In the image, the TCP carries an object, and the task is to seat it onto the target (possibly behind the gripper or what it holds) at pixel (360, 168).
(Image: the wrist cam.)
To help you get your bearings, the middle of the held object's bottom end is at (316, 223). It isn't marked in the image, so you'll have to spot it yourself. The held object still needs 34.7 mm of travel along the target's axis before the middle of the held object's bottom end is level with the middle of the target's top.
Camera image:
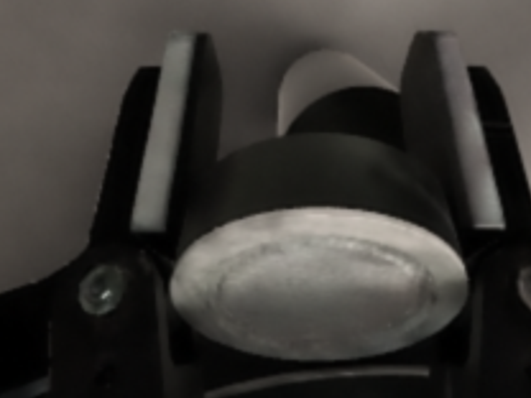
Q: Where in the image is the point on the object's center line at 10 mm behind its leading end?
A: (317, 283)
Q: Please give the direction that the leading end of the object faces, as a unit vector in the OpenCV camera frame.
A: [0.01, -0.64, 0.77]
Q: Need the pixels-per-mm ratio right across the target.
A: 4.2
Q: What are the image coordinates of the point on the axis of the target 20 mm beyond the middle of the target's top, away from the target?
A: (376, 204)
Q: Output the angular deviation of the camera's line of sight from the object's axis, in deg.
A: 55.3
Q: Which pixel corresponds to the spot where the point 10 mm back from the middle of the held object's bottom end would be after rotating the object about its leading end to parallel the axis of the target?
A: (321, 258)
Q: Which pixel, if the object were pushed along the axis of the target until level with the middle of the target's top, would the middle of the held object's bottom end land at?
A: (306, 153)
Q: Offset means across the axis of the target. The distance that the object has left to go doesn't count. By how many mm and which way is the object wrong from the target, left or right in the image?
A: 11 mm left
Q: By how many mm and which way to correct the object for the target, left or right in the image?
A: 11 mm right
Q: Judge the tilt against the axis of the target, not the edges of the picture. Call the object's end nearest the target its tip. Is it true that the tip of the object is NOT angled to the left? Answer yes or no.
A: yes
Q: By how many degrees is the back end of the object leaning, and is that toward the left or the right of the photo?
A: 10.2°, toward the left.
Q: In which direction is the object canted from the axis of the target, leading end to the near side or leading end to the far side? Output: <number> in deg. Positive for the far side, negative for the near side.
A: -26.2
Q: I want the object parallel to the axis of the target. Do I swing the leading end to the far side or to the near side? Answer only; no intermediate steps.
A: far side
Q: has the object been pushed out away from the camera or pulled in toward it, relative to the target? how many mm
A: pulled in toward the camera, 7 mm
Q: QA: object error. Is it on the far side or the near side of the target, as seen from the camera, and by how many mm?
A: Near side, 7 mm
